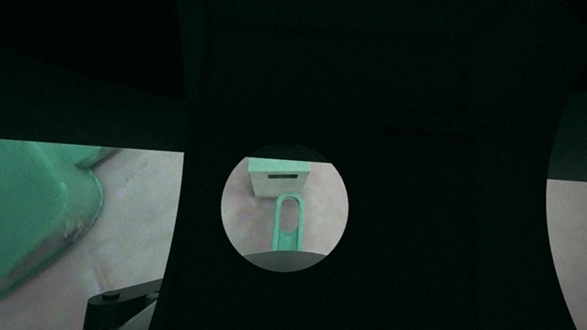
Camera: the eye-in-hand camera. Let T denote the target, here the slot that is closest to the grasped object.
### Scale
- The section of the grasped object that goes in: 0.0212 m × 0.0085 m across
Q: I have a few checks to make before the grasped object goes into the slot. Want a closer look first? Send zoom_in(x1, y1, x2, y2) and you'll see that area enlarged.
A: zoom_in(260, 150, 370, 260)
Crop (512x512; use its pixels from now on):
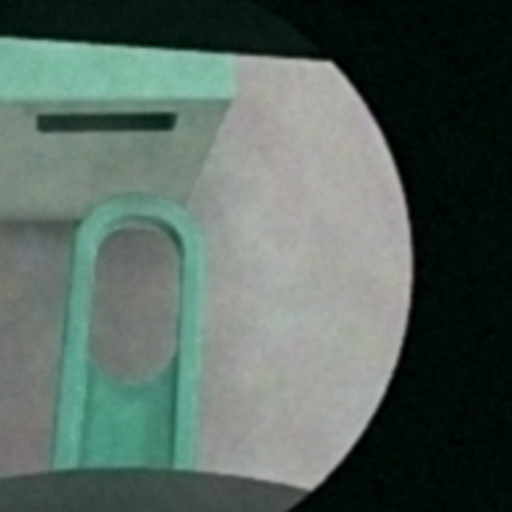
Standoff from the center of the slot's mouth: 10 mm

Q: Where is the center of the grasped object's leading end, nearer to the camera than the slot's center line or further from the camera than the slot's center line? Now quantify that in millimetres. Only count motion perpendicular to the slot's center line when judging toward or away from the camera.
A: Further, 9 mm

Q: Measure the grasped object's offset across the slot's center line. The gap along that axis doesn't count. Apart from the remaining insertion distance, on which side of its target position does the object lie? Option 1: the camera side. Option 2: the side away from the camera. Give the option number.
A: 2
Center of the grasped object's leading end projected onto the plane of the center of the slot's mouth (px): [139, 138]
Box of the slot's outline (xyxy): [35, 112, 179, 132]

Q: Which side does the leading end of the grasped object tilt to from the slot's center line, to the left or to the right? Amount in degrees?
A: Right, 6°
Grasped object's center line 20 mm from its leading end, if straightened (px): [145, 322]
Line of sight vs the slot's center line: 72°

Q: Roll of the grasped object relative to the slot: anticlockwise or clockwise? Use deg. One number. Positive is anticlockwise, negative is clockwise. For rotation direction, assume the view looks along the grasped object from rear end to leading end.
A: 2
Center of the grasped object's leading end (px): [141, 198]
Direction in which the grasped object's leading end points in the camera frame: [0.06, -0.93, 0.35]
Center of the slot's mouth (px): [106, 122]
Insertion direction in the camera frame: [-0.04, -0.93, 0.35]
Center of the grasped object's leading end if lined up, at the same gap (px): [107, 184]
